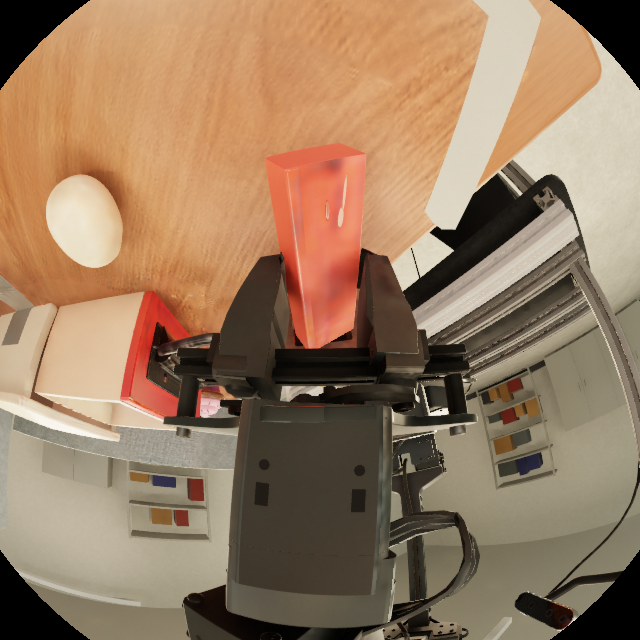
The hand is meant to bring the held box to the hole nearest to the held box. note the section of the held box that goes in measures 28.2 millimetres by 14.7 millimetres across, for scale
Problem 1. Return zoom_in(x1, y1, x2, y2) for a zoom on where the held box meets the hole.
zoom_in(230, 130, 510, 410)
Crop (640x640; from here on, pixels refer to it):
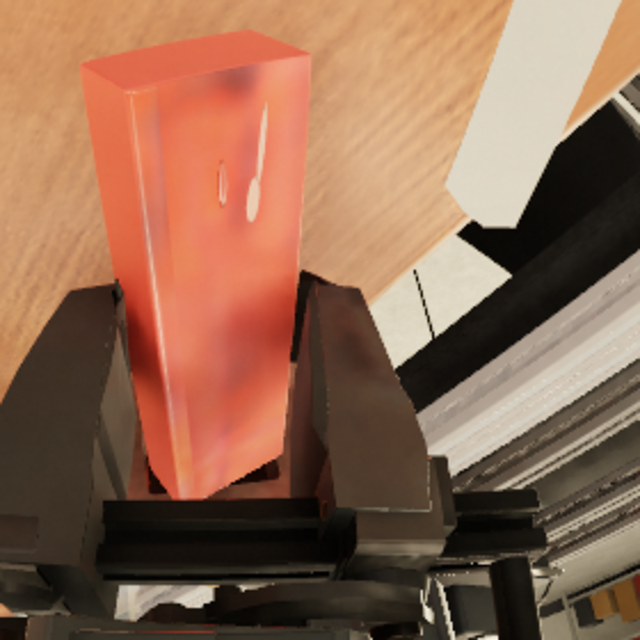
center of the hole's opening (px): (209, 454)
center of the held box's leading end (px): (216, 461)
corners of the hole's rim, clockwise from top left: (141, 430), (267, 415), (281, 478), (147, 495)
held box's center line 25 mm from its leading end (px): (217, 390)
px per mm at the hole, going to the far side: 3.7
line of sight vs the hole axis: 29°
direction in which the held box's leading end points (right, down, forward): [0.01, 0.61, 0.80]
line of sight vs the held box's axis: 35°
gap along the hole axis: 1.4 mm
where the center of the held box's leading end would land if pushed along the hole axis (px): (216, 464)
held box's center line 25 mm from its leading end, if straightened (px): (217, 401)

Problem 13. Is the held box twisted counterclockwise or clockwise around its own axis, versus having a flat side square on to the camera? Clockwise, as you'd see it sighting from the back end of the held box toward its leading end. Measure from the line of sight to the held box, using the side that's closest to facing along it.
counterclockwise

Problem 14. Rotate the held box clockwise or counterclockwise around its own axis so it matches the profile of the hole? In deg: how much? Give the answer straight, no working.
clockwise, 25°

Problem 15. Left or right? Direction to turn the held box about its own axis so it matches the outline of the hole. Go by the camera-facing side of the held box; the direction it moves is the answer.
left

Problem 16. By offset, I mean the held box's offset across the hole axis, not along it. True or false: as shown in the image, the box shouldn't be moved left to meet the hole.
False

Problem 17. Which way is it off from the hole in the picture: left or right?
Right

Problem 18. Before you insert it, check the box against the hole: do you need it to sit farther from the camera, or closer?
Farther

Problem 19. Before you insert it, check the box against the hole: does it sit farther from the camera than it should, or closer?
Closer

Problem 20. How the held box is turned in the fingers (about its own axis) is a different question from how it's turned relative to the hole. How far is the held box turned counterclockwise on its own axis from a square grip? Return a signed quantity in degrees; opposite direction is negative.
32

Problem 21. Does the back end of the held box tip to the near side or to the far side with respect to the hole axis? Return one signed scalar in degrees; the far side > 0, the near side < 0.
7
